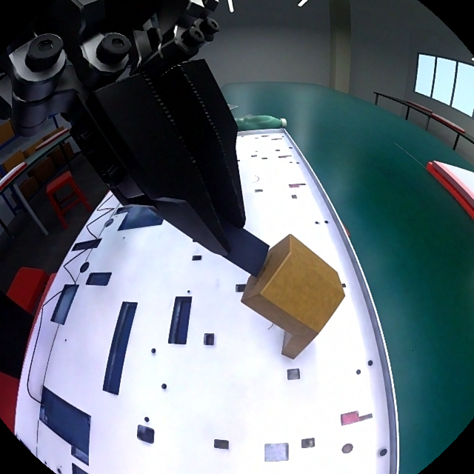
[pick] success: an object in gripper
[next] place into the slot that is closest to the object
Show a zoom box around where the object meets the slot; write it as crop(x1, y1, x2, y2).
crop(200, 220, 300, 320)
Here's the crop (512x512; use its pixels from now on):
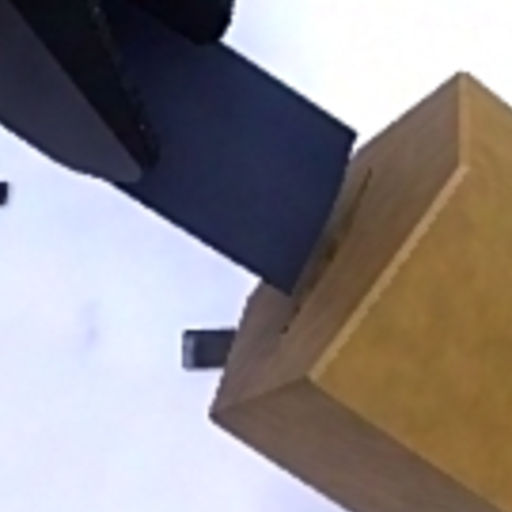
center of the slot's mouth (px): (336, 242)
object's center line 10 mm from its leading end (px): (219, 137)
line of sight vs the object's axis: 74°
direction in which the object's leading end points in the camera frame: [0.83, 0.54, 0.11]
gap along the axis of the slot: 2.1 mm
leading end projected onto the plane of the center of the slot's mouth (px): (351, 225)
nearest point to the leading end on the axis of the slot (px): (315, 227)
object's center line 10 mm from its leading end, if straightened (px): (223, 129)

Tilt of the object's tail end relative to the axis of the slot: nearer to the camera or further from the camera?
nearer

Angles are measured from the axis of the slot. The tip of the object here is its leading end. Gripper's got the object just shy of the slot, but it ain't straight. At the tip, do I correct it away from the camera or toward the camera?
Toward

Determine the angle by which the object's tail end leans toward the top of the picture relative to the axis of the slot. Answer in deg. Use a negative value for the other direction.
-4

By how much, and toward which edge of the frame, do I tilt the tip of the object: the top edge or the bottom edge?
4° toward the bottom edge

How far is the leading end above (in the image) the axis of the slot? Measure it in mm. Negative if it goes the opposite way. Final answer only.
1.7
